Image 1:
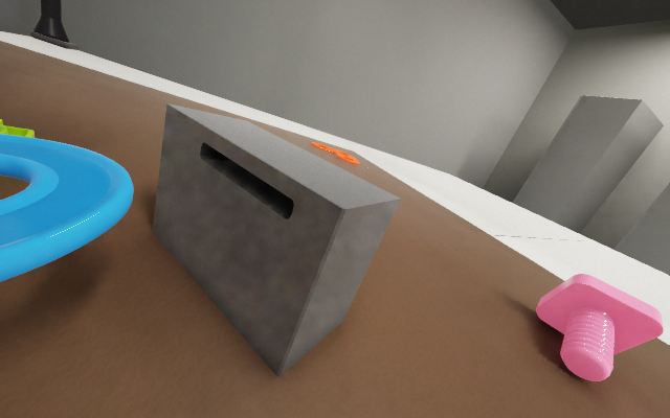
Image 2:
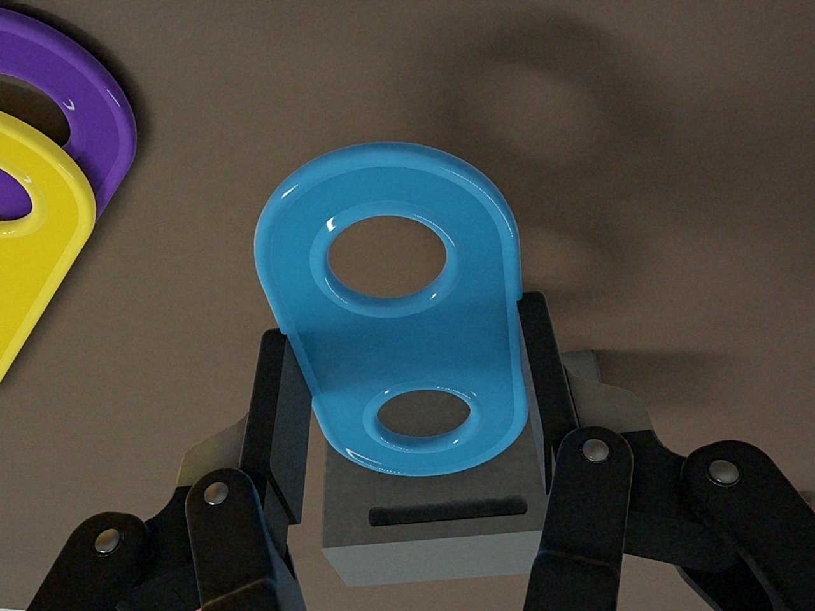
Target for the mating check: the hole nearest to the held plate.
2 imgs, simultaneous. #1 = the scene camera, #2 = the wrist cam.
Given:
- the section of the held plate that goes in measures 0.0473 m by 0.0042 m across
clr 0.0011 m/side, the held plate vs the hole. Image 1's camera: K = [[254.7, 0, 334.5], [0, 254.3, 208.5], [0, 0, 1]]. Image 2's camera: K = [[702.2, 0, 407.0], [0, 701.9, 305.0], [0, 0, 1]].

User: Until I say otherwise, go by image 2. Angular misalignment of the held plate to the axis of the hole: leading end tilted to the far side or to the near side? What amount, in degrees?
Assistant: near side, 7°
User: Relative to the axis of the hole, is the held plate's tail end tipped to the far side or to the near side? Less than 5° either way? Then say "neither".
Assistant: far side
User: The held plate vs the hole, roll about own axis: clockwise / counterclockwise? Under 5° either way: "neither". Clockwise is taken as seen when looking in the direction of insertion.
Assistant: neither
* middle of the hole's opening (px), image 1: (240, 176)
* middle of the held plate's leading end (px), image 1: (126, 173)
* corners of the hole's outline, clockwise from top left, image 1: (202, 141), (295, 201), (289, 221), (199, 157)
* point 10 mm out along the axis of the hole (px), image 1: (210, 176)
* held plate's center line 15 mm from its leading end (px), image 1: (24, 182)
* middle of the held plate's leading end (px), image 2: (437, 470)
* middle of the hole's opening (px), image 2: (447, 510)
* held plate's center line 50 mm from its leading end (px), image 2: (408, 352)
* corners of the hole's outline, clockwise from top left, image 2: (368, 507), (526, 493), (528, 513), (368, 527)
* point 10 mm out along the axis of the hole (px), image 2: (443, 498)
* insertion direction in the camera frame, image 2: [0.15, 0.61, 0.78]
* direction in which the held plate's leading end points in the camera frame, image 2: [0.16, 0.70, 0.70]
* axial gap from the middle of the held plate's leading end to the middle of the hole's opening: 30 mm
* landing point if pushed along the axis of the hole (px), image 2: (448, 511)
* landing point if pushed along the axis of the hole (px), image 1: (239, 175)
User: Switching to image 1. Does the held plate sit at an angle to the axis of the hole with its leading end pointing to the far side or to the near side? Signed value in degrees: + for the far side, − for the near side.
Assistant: -2
